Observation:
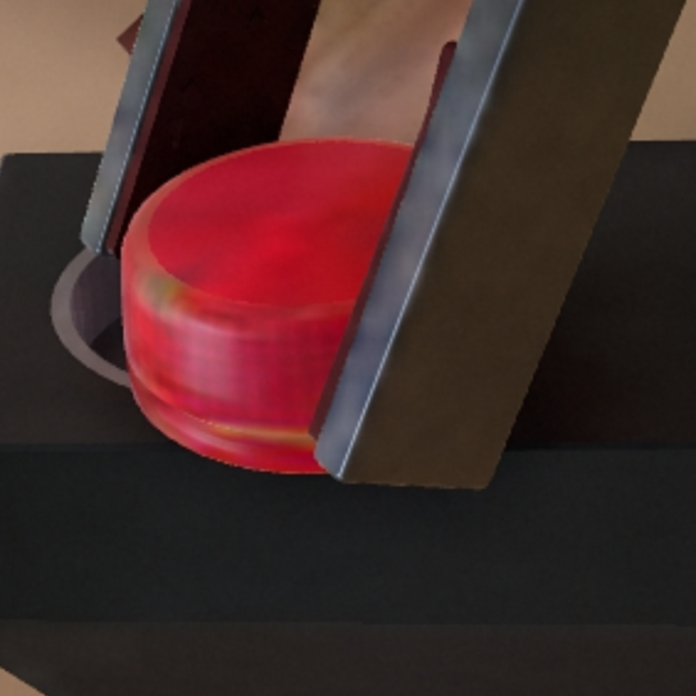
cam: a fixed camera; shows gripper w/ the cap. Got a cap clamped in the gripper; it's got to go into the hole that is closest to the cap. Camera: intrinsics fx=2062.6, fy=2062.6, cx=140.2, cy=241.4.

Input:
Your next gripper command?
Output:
Tilt the cap's back end 3 deg right, pivoting on its leading end. Move the cap 7 mm left and 16 mm to the far side. Then slide it straight in.
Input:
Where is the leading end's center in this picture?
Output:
(323, 358)
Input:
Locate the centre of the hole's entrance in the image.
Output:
(257, 291)
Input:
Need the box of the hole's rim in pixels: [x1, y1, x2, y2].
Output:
[69, 203, 447, 394]
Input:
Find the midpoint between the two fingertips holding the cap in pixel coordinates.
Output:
(267, 347)
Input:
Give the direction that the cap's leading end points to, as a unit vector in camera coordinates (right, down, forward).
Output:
[0.12, 0.86, 0.49]
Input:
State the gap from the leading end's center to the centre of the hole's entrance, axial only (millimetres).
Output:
1
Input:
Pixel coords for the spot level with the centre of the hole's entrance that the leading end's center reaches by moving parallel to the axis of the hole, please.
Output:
(323, 366)
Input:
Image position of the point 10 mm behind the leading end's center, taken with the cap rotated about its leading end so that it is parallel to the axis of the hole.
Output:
(320, 276)
